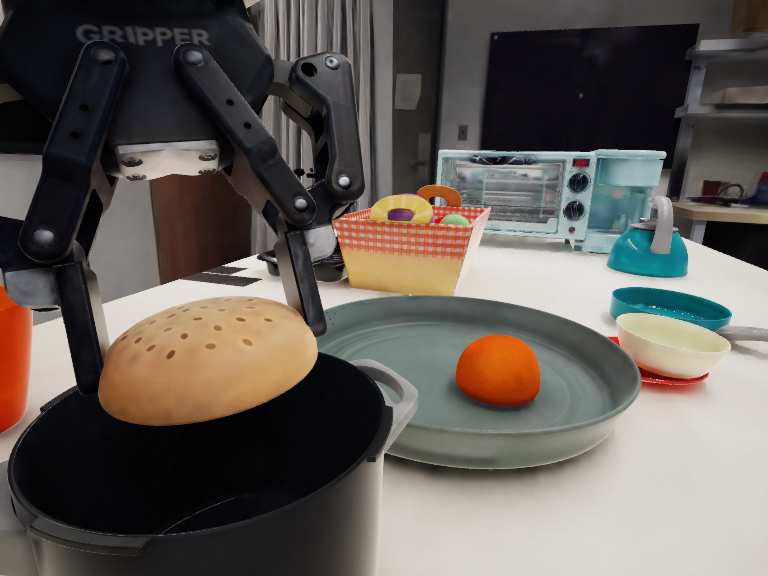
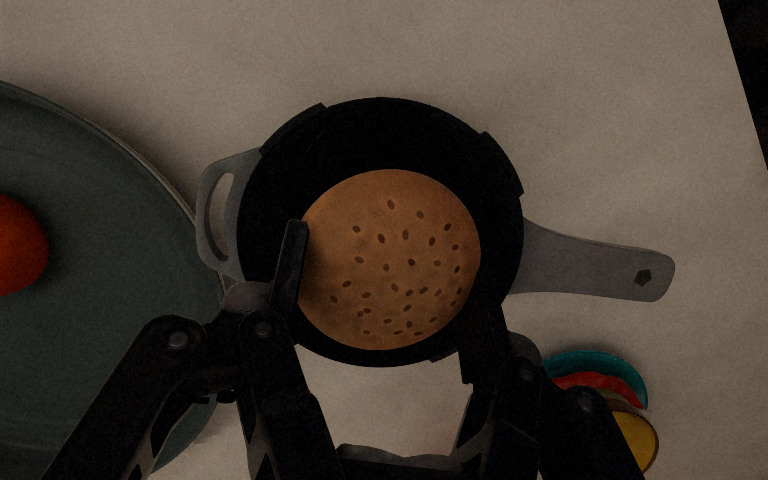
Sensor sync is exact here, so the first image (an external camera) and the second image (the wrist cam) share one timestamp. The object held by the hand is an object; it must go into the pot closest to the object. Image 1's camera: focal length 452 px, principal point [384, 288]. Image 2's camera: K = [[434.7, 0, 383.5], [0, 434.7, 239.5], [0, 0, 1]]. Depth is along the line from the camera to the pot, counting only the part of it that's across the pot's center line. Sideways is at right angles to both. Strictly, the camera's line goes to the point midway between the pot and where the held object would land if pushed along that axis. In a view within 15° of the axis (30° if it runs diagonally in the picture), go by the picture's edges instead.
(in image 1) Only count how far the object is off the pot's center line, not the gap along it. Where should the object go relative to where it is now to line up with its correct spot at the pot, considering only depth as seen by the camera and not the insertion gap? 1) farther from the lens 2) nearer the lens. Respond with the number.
1
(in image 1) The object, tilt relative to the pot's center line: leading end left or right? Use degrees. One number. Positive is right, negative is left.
4.9
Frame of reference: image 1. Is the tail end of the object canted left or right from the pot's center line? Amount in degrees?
4.9° left
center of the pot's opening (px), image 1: [220, 408]
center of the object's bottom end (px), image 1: [217, 369]
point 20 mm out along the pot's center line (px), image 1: [217, 354]
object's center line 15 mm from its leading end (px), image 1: [209, 326]
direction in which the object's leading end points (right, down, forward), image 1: [0.06, 0.96, 0.26]
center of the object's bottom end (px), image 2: [384, 259]
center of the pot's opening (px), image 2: [381, 247]
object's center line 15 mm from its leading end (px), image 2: [389, 278]
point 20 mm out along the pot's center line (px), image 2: [383, 266]
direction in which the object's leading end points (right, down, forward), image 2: [-0.10, -0.38, 0.92]
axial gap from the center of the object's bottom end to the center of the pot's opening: 15.1 mm
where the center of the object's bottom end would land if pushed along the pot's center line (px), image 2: [383, 244]
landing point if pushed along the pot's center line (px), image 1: [220, 410]
